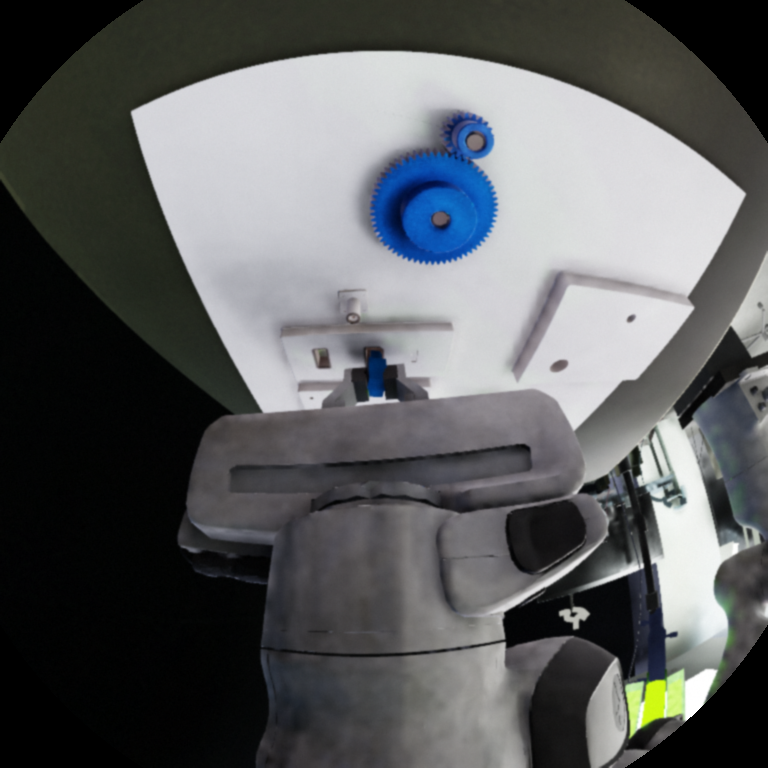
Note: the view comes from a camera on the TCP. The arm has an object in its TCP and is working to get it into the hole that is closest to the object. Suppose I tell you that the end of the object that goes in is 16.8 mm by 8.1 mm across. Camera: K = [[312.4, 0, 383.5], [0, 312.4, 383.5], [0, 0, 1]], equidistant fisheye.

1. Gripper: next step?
Roll the object 11° counterclockwise, as seen from its tail end. Then slide it straight in.
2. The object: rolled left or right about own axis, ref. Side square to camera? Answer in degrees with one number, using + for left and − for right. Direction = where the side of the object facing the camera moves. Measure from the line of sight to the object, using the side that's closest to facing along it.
-12
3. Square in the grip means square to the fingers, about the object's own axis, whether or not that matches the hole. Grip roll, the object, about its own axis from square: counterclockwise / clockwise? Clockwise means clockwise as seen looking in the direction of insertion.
clockwise
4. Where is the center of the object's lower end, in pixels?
(374,358)
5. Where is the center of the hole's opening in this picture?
(374,357)
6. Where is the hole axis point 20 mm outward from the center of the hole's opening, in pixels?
(375,380)
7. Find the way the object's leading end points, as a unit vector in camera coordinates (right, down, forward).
[-0.06, -0.82, 0.57]
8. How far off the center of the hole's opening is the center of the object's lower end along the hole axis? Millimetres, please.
0.5 mm
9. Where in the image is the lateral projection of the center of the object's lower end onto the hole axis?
(374,357)
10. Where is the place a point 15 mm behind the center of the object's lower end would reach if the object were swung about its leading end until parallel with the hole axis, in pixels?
(374,375)
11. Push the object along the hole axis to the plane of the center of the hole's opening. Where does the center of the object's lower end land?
(374,357)
